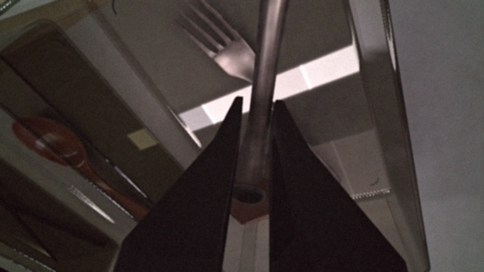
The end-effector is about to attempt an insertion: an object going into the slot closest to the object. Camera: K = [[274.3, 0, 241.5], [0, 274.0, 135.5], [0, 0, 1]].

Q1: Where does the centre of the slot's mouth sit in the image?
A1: (246, 194)
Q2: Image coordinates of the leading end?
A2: (246, 183)
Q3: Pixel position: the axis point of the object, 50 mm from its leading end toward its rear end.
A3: (253, 128)
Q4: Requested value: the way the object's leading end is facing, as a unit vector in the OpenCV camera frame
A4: [-0.05, 0.65, 0.76]
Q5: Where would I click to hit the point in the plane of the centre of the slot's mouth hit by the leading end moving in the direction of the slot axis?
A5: (247, 184)
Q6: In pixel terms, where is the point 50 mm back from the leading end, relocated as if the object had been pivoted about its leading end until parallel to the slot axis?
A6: (233, 165)
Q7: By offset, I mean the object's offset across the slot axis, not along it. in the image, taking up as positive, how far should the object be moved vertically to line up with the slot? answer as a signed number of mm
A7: -6.4 mm
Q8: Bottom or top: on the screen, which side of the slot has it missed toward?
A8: top
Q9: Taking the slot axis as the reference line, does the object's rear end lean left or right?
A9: right
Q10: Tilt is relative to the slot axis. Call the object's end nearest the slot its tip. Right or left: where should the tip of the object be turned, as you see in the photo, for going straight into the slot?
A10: right
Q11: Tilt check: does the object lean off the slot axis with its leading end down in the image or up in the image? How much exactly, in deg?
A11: down, 22 degrees
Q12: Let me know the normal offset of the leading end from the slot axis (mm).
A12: 6.4 mm
